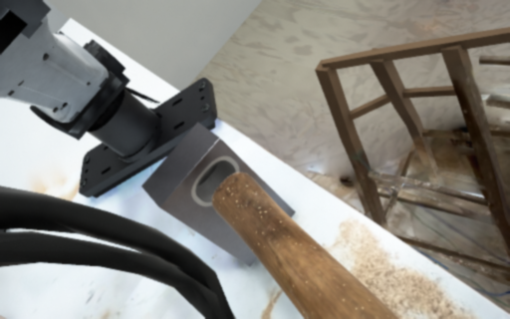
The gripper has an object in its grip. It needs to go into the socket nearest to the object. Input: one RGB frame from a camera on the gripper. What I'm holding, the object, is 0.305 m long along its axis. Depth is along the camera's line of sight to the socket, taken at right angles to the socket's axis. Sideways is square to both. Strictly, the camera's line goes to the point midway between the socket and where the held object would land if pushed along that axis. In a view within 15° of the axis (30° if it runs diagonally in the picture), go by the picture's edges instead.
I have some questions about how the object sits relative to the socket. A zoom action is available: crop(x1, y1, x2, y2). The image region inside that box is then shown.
crop(150, 109, 360, 319)
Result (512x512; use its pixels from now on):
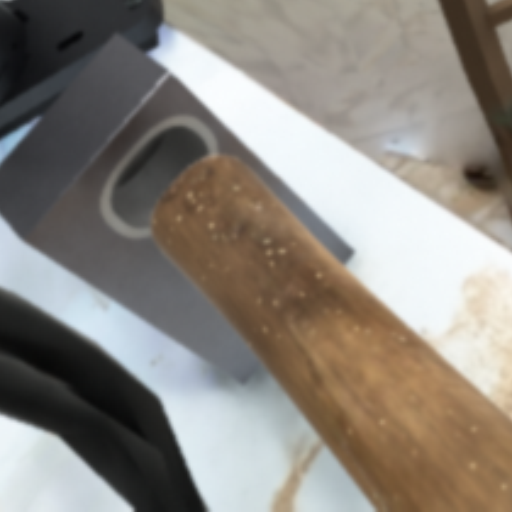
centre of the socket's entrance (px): (160, 177)
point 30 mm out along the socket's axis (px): (220, 229)
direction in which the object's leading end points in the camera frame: [-0.45, -0.38, 0.81]
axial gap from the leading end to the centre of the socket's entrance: 17 mm
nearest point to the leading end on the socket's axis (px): (193, 206)
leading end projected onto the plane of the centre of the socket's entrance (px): (162, 169)
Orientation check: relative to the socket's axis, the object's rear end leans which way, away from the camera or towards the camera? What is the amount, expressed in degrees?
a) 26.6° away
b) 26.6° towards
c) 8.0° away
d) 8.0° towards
d
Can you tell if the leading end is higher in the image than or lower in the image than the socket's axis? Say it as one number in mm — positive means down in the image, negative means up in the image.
-2
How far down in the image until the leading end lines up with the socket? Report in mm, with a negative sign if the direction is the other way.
2
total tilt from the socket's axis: 8.9°
